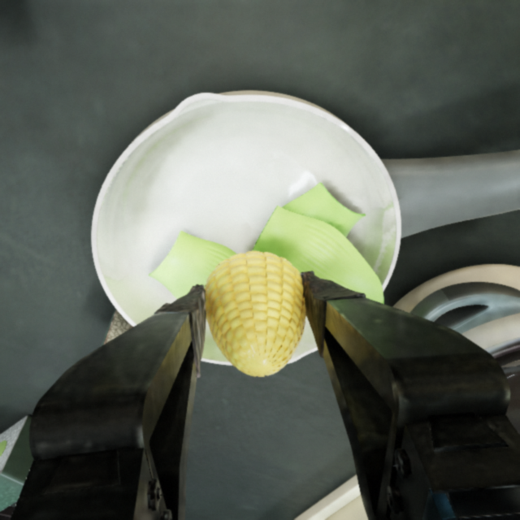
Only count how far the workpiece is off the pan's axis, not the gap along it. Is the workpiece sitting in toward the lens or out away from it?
out
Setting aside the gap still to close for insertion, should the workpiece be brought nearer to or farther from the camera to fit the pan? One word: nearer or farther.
nearer
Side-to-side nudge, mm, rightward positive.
-0.7 mm
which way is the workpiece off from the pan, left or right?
right
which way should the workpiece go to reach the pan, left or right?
left
